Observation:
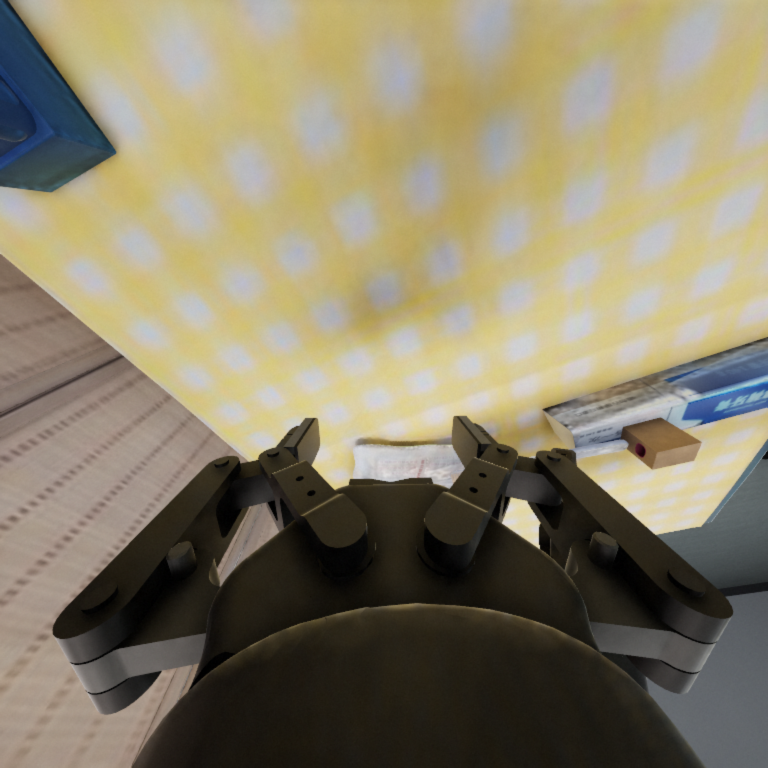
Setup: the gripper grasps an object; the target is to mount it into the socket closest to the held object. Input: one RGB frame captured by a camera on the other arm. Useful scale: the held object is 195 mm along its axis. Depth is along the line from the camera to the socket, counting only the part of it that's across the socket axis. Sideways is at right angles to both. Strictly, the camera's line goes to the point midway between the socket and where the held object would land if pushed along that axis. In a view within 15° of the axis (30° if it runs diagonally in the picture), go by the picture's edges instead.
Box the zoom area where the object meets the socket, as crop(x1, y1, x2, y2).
crop(560, 390, 660, 490)
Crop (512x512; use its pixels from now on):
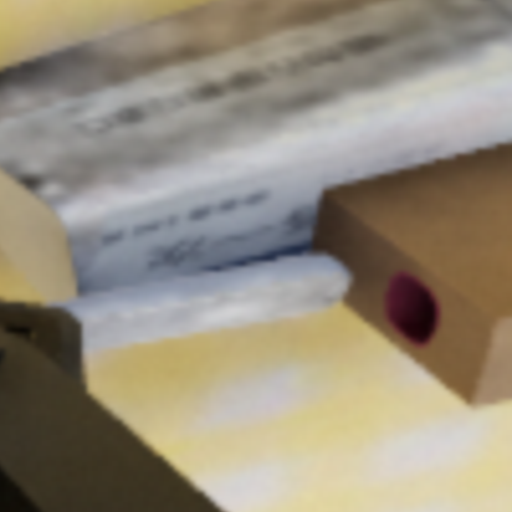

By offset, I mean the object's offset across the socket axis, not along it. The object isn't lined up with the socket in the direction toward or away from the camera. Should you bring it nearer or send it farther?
Nearer

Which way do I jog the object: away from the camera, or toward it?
toward

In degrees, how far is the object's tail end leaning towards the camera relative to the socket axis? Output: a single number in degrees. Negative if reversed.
-2

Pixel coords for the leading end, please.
x=346, y=277

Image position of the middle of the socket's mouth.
x=411, y=309

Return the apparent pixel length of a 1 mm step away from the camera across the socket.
3.4

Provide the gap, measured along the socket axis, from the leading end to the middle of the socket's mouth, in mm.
2.6

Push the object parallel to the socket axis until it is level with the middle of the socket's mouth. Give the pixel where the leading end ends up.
x=359, y=273

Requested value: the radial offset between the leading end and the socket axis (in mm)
11.2
